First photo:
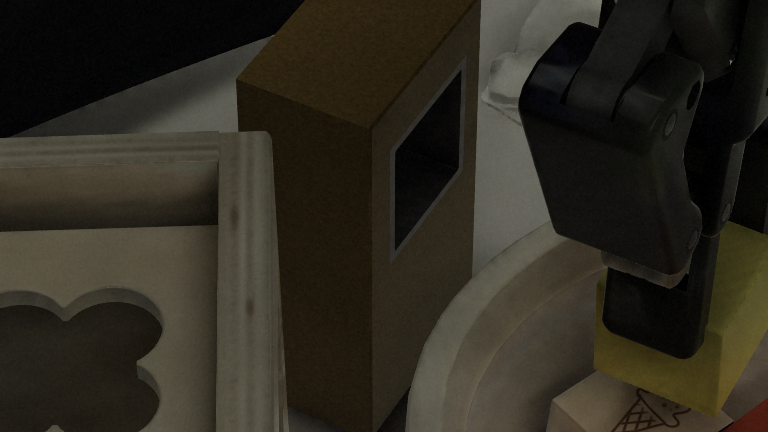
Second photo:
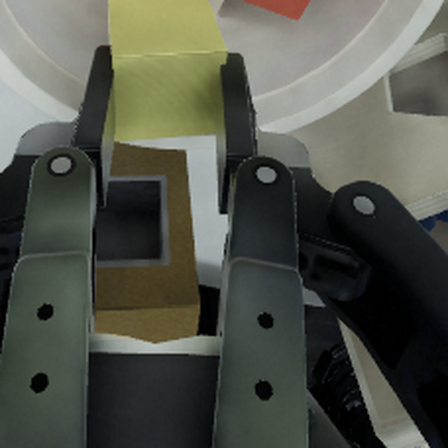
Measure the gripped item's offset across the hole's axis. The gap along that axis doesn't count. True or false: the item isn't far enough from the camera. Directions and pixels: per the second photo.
True

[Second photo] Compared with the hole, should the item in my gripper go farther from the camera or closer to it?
It should go farther from the camera.

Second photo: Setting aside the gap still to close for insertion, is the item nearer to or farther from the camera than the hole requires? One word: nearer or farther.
nearer

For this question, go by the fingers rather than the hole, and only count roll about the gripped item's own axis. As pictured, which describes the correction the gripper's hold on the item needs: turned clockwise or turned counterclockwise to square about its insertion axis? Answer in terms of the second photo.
It needs to be turned clockwise.

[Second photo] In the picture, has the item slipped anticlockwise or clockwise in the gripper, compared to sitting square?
anticlockwise

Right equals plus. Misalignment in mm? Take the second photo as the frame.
13.9 mm

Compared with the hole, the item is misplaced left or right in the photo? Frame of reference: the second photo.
Right

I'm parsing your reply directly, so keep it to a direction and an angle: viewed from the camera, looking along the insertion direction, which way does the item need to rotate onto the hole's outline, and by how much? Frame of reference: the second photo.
clockwise 5°

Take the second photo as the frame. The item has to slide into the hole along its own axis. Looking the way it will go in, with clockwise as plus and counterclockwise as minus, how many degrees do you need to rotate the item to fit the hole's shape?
+5°

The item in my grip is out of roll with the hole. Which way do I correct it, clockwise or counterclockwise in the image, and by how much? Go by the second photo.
Clockwise, by 5°.
